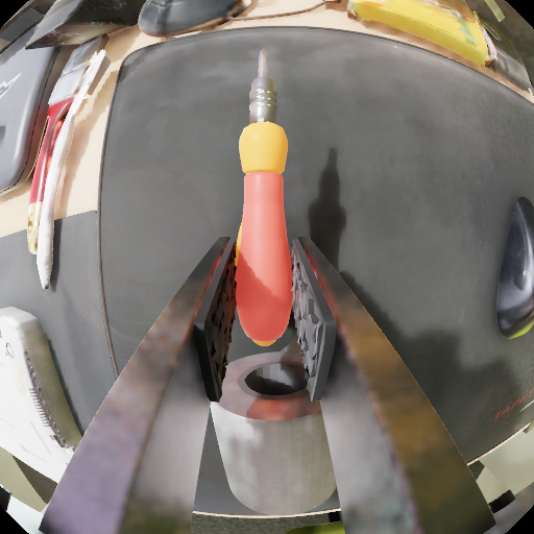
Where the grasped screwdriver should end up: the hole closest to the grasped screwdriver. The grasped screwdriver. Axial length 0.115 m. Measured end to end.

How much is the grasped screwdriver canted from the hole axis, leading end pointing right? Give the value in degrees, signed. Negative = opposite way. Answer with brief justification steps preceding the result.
Leading end at (264, 343)
50 mm back along its center line: (263, 211)
If it were straight, that would be at (255, 213)
The difference has a component of 8.5 px right
At about 2.8 px/mm, that's 8.5 / 2.8 = 3.0 mm
Its tail end leans asin(3.0 / 50) = 3° that way, so its leading end points left
=> -3
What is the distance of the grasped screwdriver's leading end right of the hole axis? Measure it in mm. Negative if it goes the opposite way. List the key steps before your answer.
Leading end at (264, 343), hole at (278, 377)
Gap along the axis ≈ 9.6 mm
Pushed straight in, it lands at (266, 365)
Its miss has a component of 10.9 px left
Scale that way ≈ 2.63 px/mm
Offset = 10.9 / 2.63 = 4.1 mm
=> -4.1
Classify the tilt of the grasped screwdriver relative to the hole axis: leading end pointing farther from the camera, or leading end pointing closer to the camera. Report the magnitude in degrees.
Farther, 10°
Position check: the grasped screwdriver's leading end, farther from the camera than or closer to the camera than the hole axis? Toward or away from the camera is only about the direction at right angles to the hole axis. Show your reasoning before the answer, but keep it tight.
Leading end at (264, 343), hole at (278, 377)
Gap along the axis ≈ 9.6 mm
Pushed straight in, it lands at (266, 365)
Its miss has a component of 13.7 px farther from the camera
Scale that way ≈ 1.17 px/mm
Offset = 13.7 / 1.17 = 11.7 mm
=> Farther
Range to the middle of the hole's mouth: 9.2 cm
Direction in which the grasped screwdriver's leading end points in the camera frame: [0.00, 0.97, 0.23]
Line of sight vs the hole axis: 61°
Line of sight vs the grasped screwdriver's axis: 59°
